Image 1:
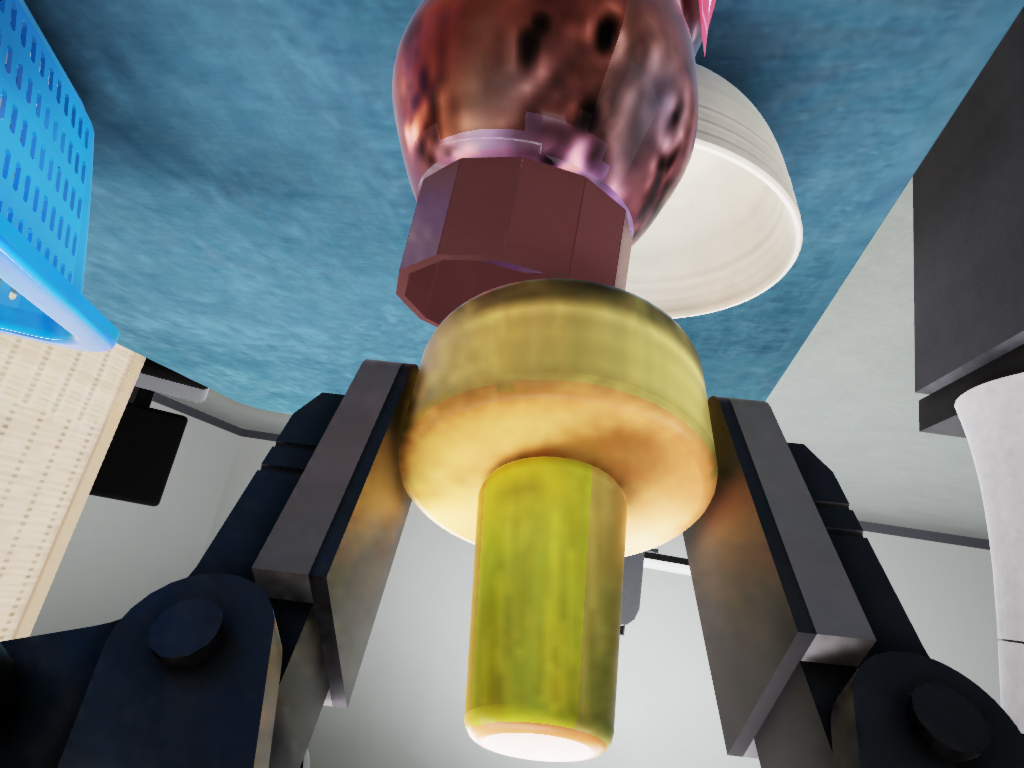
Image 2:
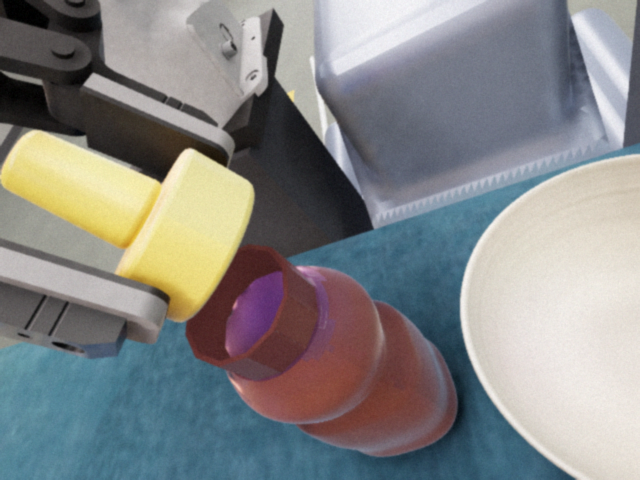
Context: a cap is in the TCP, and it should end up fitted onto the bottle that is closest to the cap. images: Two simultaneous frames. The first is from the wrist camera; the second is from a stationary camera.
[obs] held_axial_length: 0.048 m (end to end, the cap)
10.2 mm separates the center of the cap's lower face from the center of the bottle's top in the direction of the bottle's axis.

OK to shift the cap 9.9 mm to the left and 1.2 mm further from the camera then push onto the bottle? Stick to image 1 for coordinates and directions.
Not yet. Swing the cap's back end 3° to the left and 25° further from the camera, pivoting on its leading end. Then make that move, and guide it straight on.
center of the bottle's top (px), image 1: [506, 312]
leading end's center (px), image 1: [559, 382]
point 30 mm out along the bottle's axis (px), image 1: [467, 504]
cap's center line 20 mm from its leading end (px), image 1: [552, 498]
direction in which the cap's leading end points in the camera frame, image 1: [0.10, -0.74, 0.67]
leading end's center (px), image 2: [216, 251]
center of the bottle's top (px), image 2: [234, 300]
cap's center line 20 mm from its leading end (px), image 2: [143, 216]
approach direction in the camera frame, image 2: [0.48, 0.49, 0.73]
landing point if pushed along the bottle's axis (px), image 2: [240, 268]
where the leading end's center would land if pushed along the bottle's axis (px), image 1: [569, 320]
